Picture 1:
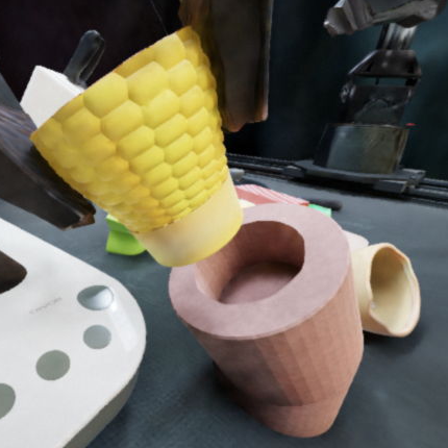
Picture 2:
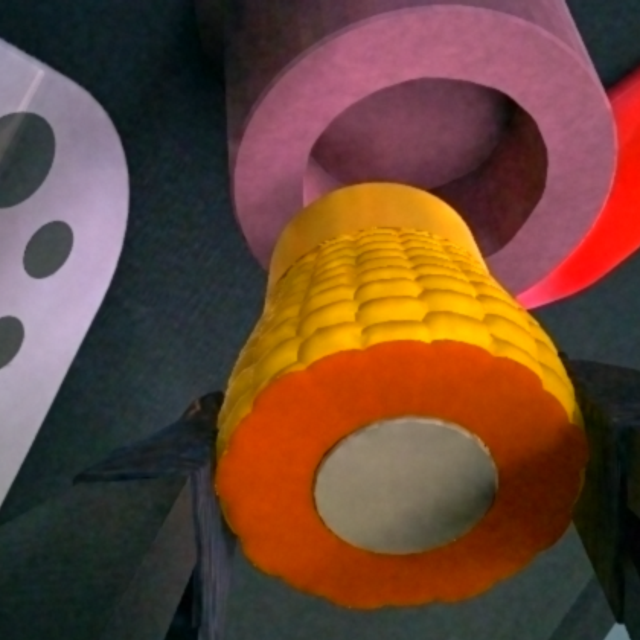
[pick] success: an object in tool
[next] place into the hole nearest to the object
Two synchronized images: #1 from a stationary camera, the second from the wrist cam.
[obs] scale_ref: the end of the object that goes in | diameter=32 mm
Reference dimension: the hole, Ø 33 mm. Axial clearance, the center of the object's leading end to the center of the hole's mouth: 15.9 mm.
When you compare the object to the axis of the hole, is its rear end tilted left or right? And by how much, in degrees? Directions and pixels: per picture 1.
left, 1 degree
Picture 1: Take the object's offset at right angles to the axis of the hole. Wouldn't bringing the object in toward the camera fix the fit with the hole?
No
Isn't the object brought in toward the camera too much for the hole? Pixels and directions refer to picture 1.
Yes
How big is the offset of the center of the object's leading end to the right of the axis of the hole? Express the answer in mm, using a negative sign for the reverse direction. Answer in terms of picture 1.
-8.6
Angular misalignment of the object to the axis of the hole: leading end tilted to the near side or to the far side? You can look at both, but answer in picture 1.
near side
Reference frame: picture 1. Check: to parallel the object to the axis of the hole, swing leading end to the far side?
yes
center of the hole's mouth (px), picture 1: [244, 257]
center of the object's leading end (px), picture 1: [197, 233]
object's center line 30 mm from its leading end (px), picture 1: [134, 128]
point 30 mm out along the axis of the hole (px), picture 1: [204, 171]
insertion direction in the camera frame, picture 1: [0.47, 0.70, 0.54]
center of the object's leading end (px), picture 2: [373, 269]
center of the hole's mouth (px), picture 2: [424, 183]
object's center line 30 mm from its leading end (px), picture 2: [396, 427]
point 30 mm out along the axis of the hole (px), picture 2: [459, 334]
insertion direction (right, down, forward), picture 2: [-0.07, -0.67, 0.74]
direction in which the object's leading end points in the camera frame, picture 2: [-0.04, -0.60, 0.80]
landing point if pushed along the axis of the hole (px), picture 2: [360, 194]
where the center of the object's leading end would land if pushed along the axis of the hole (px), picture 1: [219, 272]
